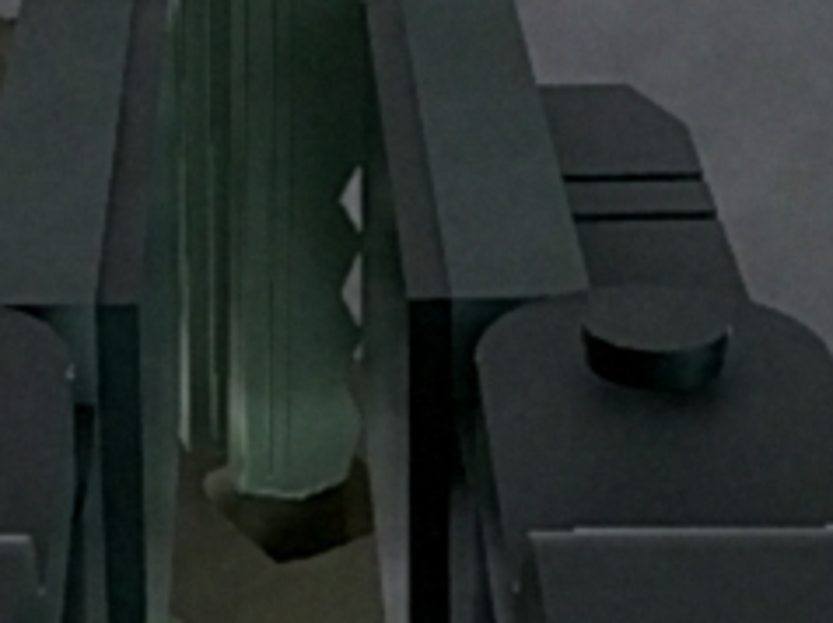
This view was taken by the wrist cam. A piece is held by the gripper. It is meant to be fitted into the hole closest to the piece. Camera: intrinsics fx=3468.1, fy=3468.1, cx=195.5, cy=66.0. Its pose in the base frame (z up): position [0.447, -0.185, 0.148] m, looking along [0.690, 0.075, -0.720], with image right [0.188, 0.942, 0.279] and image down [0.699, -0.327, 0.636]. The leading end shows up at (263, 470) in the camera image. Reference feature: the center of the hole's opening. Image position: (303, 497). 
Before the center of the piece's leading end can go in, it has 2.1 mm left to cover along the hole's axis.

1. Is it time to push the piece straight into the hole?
No. Tilt the piece's back end 5 degrees to the left and 16 degrees nearer to the camera, pivoting on its leading end. Move the piece 1.8 mm to the right. Then slide it straight in.
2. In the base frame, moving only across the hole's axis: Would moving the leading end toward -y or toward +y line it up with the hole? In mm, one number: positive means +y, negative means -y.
1.7
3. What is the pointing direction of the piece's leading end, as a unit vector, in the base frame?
[0.94, -0.25, 0.24]
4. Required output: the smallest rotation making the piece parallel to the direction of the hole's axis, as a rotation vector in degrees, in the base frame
[2, 14, 8]
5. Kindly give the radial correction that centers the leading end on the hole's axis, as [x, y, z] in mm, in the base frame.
[0.2, 1.7, 0.6]
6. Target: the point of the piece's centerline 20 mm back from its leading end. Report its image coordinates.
(263, 108)
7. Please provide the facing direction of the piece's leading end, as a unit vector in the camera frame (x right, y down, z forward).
[0.01, 0.89, 0.45]
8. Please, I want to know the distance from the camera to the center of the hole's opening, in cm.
17.2 cm
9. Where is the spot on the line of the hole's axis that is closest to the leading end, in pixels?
(301, 469)
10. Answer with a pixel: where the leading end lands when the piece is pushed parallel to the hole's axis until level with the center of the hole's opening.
(266, 498)
